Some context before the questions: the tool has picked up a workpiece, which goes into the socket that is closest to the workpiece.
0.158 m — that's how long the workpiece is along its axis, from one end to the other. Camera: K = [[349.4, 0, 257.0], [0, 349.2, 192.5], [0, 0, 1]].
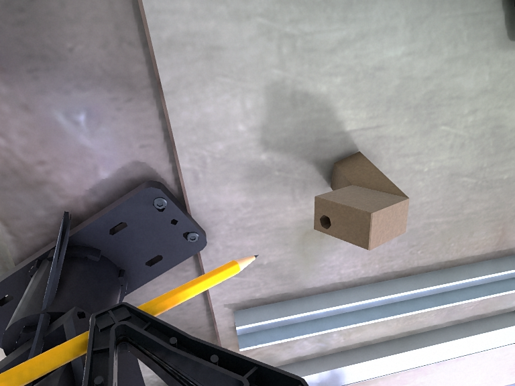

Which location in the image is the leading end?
(258, 254)

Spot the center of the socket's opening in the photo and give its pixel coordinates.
(325, 222)

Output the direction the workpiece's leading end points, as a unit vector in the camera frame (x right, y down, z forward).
[0.73, -0.26, 0.63]

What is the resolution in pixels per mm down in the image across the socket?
1.6

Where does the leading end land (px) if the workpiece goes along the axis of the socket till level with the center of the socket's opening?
(323, 229)

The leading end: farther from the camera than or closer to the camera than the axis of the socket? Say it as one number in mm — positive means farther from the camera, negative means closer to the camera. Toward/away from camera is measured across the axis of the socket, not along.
4

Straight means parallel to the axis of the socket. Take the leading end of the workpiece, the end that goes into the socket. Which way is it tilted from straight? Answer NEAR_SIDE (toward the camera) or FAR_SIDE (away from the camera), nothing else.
FAR_SIDE

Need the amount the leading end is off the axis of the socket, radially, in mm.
6
